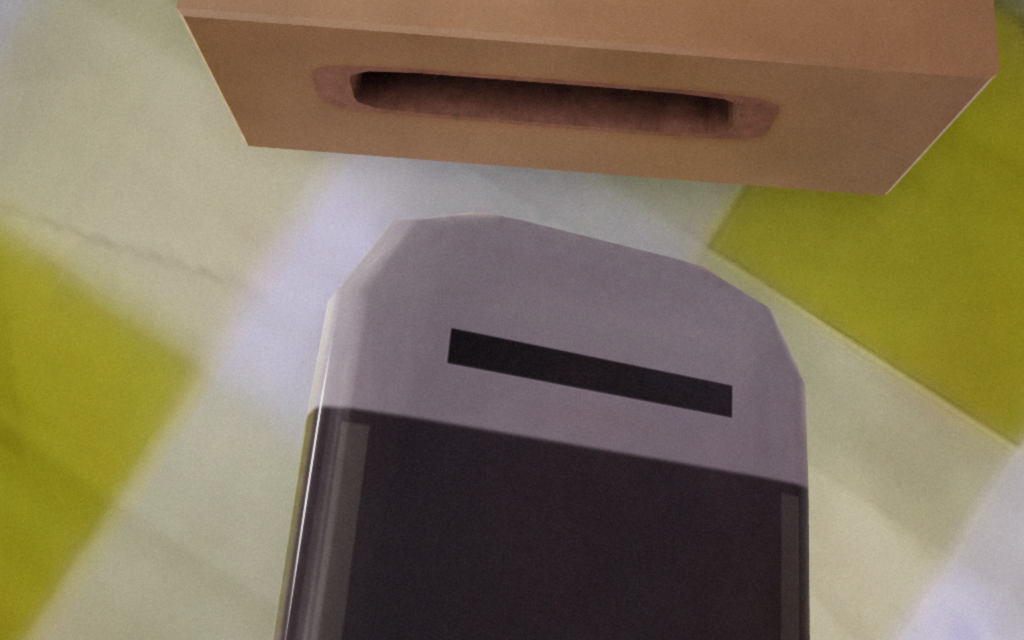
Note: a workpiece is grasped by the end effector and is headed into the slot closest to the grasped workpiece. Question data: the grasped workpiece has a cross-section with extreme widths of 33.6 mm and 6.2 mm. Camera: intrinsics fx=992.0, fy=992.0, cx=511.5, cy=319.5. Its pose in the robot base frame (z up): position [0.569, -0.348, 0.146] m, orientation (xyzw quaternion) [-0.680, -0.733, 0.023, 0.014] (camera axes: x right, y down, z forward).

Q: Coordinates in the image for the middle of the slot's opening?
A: (544, 103)

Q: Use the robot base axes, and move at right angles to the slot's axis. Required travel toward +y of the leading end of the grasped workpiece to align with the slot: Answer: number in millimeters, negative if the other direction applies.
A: -3.6

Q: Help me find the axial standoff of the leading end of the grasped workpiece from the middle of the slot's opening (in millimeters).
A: 20.0 mm

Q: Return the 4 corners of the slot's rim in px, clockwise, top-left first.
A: (346, 67), (746, 98), (727, 137), (357, 108)

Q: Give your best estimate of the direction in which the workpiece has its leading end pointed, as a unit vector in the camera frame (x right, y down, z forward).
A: [0.09, -0.94, 0.32]

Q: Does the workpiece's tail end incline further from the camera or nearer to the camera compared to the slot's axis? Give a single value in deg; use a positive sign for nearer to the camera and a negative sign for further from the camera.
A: 1

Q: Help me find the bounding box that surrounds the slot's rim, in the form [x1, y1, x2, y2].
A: [346, 67, 746, 137]

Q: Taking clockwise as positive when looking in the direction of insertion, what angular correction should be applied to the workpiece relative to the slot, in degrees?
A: -21°

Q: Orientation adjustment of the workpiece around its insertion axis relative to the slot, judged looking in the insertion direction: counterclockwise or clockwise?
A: counterclockwise

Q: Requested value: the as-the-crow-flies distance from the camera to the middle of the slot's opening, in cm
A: 9.1 cm

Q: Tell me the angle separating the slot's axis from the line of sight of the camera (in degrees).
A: 60°

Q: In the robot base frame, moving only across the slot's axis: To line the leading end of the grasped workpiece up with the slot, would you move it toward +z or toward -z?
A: -z

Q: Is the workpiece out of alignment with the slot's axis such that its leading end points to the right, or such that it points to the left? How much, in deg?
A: right, 1°

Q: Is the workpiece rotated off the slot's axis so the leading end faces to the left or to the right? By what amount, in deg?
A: right, 1°

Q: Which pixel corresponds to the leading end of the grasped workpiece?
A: (587, 249)

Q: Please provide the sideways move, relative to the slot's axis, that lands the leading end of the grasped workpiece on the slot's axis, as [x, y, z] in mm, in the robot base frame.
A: [4.0, -3.6, -15.5]

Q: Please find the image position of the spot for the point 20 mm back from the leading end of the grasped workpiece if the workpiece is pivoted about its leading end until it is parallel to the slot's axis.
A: (569, 549)

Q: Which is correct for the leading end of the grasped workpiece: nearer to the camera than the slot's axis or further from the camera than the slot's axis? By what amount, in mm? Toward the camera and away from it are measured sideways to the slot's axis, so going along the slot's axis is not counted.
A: nearer, 15.9 mm

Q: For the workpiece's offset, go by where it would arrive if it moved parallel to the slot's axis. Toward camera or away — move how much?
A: 15.9 mm away from the camera.

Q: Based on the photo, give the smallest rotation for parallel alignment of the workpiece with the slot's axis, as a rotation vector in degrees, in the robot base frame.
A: [0, 1, 1]

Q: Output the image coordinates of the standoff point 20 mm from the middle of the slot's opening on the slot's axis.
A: (528, 316)
